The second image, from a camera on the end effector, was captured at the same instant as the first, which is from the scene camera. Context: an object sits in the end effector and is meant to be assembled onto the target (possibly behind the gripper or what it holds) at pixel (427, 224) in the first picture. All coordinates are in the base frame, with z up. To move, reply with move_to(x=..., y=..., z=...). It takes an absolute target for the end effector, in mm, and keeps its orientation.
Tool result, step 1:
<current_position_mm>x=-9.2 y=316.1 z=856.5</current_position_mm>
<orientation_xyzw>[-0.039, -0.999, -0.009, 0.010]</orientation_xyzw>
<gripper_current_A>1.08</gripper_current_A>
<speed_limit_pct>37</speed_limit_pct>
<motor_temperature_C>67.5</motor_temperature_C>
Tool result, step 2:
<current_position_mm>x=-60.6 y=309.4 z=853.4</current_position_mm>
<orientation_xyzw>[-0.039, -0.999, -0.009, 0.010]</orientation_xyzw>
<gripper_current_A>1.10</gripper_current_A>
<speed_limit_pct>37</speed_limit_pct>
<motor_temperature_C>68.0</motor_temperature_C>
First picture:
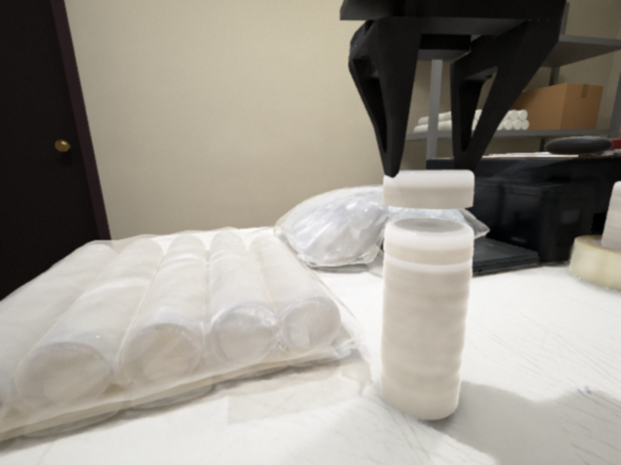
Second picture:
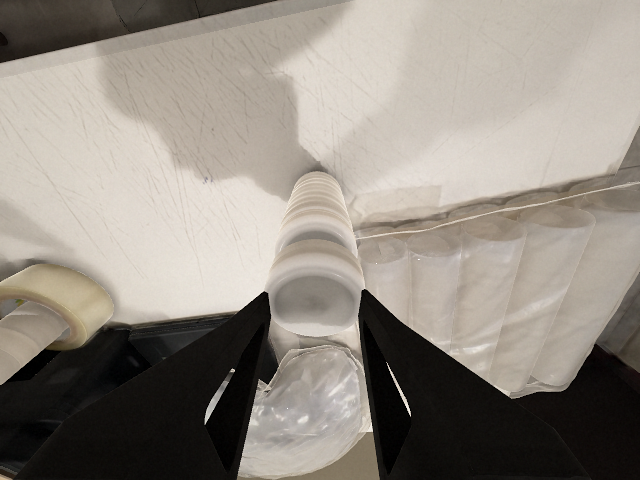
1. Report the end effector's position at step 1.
x=-9.2 y=316.1 z=856.5
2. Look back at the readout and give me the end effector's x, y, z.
x=-60.6 y=309.4 z=853.4
